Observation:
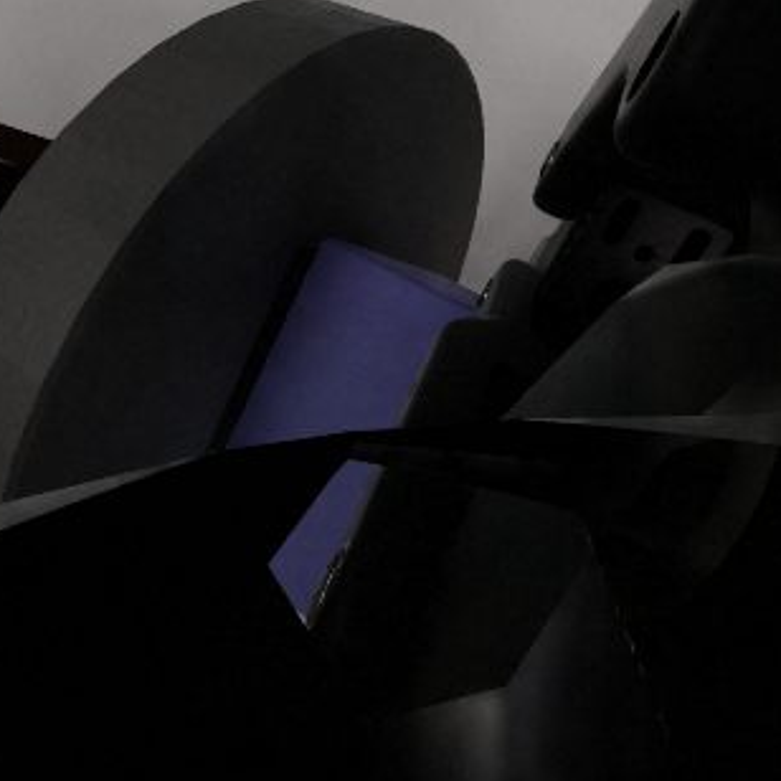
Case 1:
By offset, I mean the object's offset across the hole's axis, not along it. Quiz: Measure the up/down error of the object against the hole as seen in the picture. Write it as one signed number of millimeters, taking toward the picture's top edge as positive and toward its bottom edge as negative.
+4 mm
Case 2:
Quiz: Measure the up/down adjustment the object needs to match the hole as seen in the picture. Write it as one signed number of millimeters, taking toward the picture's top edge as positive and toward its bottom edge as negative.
-4 mm
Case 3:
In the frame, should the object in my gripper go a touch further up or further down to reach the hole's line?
down
